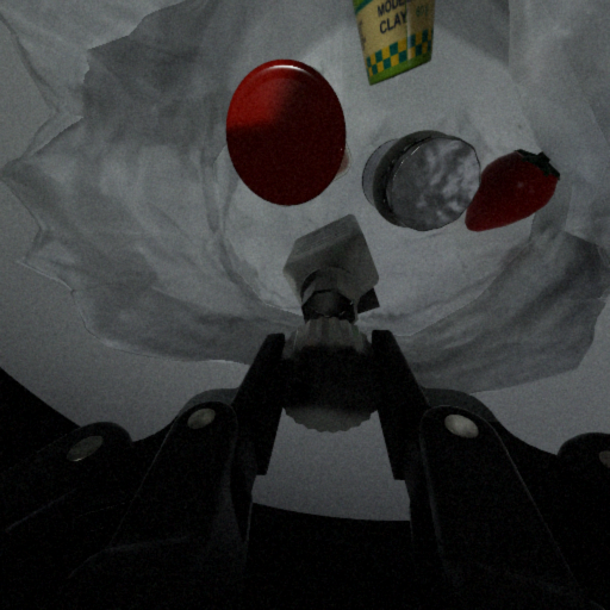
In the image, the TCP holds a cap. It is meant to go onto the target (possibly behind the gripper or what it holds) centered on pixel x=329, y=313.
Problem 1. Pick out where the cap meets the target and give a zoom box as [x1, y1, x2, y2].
[200, 270, 420, 490]
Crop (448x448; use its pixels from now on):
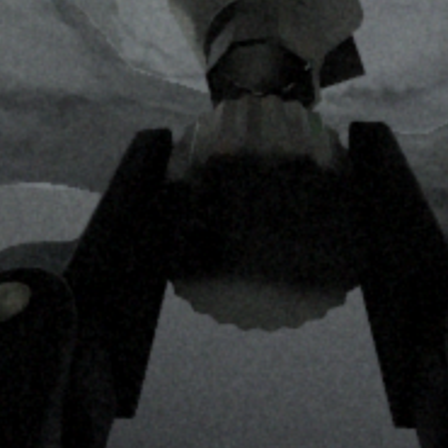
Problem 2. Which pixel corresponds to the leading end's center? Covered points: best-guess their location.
[259, 179]
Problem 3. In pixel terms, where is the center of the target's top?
[263, 88]
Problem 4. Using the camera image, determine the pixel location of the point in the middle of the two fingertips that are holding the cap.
[259, 170]
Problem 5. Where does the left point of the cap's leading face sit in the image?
[168, 176]
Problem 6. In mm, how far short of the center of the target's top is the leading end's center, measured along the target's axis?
30.7 mm
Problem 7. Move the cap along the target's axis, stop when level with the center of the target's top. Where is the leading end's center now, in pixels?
[260, 87]
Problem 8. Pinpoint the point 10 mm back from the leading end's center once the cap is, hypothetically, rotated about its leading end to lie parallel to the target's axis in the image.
[258, 221]
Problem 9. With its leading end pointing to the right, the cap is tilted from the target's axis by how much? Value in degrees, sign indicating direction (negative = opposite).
-1
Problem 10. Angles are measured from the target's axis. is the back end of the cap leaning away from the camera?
no
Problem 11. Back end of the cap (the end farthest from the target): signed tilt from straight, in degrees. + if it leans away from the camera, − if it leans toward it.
-12°
